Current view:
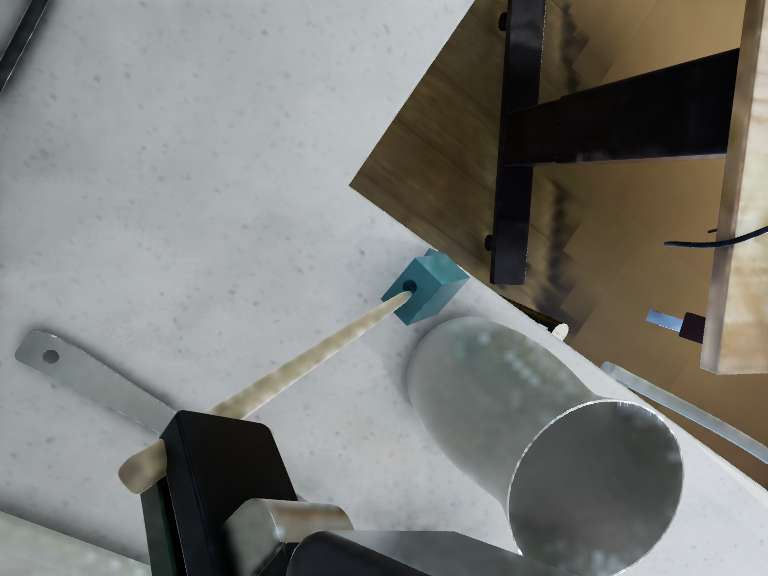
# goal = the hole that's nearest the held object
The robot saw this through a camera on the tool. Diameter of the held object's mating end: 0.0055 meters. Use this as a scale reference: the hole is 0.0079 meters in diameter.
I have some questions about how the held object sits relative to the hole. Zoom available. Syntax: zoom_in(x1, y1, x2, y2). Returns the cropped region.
zoom_in(350, 240, 450, 340)
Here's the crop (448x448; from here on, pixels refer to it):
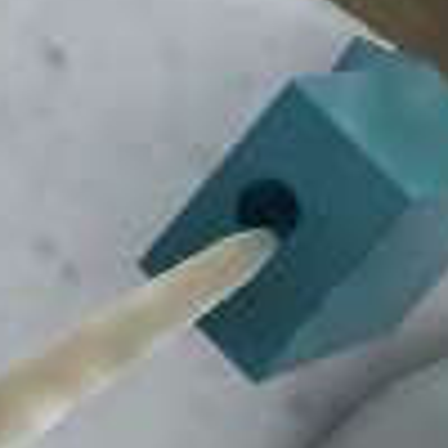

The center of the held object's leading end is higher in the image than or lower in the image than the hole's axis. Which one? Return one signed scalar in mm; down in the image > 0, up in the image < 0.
3.0

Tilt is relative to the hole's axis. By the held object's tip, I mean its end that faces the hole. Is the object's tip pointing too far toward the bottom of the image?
No

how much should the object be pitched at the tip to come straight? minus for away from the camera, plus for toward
+9°

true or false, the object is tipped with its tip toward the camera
false
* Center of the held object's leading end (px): (266, 238)
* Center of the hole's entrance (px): (267, 211)
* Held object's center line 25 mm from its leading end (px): (213, 274)
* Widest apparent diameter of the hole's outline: 70 px
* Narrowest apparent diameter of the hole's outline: 64 px
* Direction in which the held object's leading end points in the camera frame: [0.27, -0.14, 0.95]
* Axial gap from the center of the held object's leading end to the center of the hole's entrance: 2.1 mm
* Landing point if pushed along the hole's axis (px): (273, 237)
